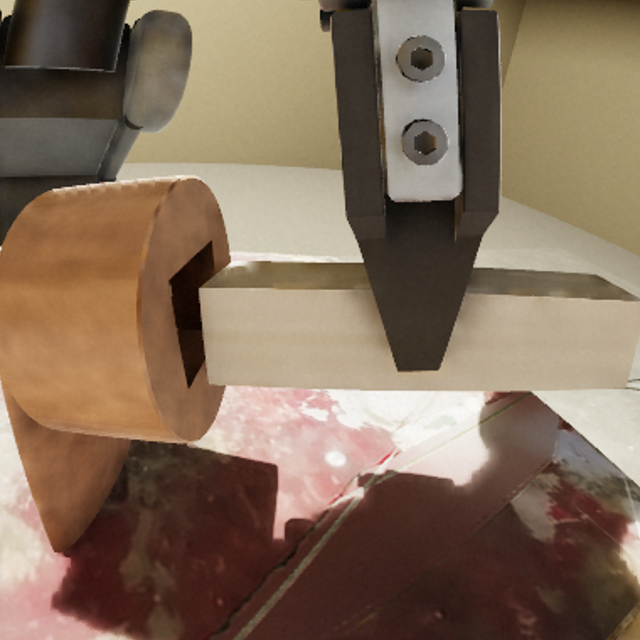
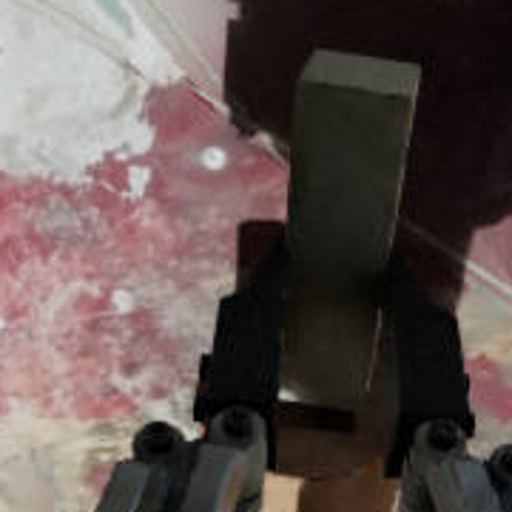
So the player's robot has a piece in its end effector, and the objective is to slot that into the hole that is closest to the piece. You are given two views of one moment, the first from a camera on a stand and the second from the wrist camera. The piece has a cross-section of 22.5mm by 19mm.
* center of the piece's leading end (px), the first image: [220, 318]
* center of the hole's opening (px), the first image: [199, 309]
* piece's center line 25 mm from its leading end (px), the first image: [342, 321]
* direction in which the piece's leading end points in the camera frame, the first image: [-1.00, -0.02, -0.03]
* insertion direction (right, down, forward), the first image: [-1.00, -0.01, -0.03]
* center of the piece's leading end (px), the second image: [325, 381]
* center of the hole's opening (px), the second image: [304, 396]
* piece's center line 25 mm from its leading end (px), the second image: [334, 304]
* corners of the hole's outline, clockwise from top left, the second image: [258, 361], [357, 370], [354, 433], [247, 423]
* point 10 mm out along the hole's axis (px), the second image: [306, 368]
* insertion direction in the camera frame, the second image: [-0.12, 0.75, 0.65]
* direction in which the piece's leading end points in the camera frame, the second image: [-0.13, 0.76, 0.64]
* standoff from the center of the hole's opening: 6.4 mm
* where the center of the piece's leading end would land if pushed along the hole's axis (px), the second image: [324, 399]
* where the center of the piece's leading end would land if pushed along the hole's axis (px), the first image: [191, 317]
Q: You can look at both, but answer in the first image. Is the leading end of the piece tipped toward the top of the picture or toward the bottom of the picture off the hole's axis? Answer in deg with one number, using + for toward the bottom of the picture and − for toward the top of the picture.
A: -1
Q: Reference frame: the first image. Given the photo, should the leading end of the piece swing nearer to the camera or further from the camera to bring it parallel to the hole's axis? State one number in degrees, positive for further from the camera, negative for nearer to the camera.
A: 0
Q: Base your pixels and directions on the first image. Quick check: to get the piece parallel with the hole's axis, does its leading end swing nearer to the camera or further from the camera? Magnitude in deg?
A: 0 deg
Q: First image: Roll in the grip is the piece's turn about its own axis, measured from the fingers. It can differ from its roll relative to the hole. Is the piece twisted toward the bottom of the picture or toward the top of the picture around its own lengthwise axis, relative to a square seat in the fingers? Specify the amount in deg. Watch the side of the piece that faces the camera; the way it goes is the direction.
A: 9 deg up
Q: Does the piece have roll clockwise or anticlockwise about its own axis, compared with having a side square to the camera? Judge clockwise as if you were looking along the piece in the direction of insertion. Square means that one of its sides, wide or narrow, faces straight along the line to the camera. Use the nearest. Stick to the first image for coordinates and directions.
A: anticlockwise
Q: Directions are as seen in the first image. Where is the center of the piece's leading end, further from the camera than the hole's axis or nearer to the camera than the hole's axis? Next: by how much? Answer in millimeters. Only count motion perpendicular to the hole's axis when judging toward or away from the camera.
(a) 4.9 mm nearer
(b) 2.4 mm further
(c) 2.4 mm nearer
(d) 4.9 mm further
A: a
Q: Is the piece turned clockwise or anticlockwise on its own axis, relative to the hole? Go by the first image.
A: clockwise
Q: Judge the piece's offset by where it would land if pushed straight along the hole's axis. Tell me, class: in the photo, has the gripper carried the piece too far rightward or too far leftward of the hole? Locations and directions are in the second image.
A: It has carried it too far rightward.
